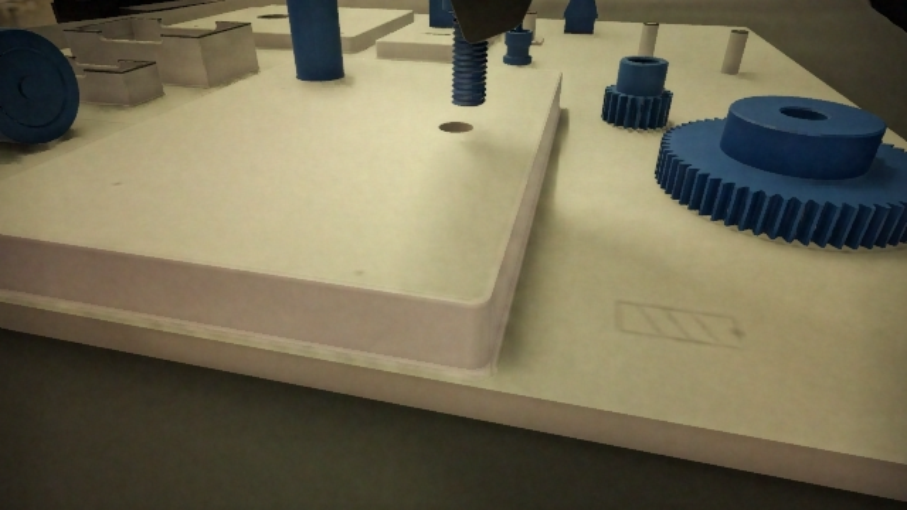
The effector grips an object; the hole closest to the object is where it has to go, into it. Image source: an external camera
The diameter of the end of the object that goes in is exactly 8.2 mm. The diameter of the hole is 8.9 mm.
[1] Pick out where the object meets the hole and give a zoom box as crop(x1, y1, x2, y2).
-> crop(400, 30, 570, 200)
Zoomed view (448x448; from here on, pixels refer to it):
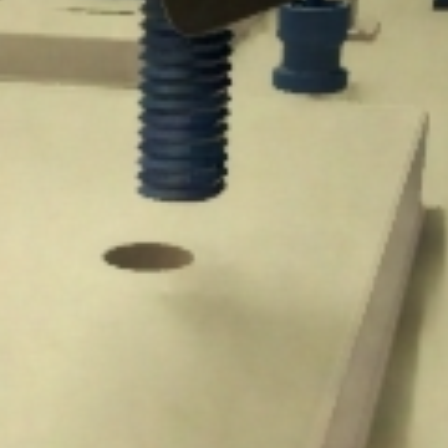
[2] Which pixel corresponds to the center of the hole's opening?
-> [148, 255]
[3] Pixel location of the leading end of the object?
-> [181, 191]
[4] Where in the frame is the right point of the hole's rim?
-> [194, 256]
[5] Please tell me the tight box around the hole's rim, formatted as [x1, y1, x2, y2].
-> [103, 241, 194, 270]
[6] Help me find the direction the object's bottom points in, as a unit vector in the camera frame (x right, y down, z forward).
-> [-0.02, 0.86, 0.50]
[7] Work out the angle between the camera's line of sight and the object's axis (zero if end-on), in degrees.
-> 76°
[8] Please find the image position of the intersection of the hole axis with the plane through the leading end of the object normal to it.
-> [149, 167]
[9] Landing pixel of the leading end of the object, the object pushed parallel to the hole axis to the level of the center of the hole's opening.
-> [179, 284]
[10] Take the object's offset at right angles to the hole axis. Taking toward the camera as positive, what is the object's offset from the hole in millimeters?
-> 8.4 mm
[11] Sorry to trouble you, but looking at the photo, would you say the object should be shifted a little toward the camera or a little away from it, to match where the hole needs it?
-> away
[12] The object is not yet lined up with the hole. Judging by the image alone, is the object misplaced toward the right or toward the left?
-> Toward the right
